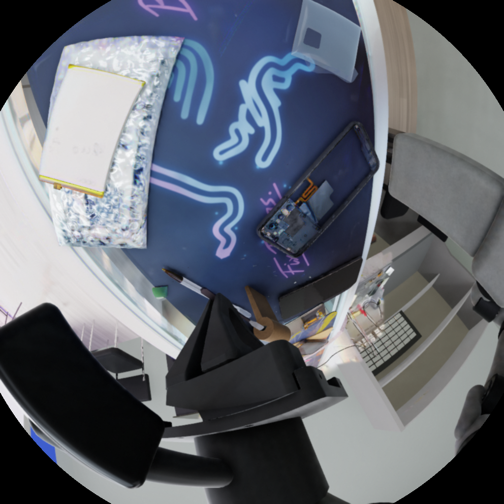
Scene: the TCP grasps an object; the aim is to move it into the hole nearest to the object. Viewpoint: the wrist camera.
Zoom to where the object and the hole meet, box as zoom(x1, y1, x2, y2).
zoom(220, 270, 320, 370)
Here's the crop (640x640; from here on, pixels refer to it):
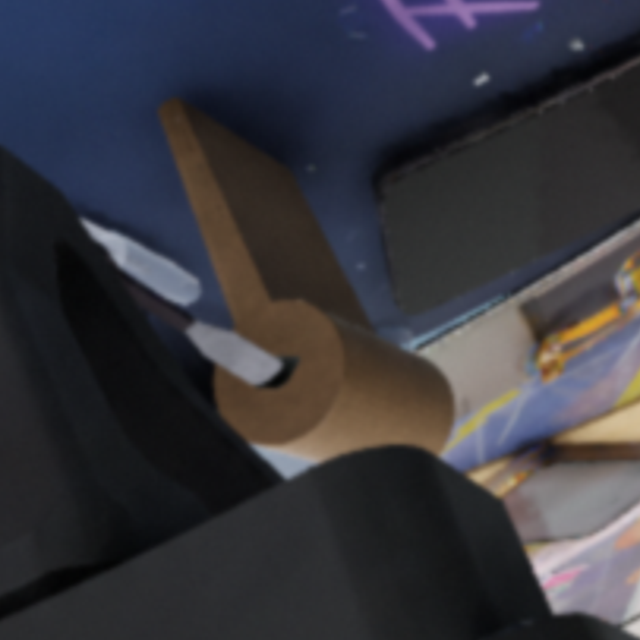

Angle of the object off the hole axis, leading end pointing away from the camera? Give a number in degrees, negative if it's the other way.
-1

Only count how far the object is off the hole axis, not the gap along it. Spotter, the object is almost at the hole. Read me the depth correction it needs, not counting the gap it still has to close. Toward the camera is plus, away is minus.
-6 mm

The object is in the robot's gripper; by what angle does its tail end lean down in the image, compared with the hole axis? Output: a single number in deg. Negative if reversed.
-6

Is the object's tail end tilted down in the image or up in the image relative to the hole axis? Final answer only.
Up

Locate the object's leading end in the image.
x=272, y=376

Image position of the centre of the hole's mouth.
x=277, y=372

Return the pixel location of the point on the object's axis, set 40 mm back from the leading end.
x=129, y=287

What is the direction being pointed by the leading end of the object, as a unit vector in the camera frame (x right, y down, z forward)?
[0.53, 0.59, 0.61]

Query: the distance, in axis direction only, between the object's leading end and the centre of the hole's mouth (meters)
0.009 m

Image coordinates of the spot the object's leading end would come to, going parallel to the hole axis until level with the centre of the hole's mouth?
x=301, y=387

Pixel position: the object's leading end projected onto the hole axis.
x=247, y=360

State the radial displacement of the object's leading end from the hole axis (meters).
0.006 m
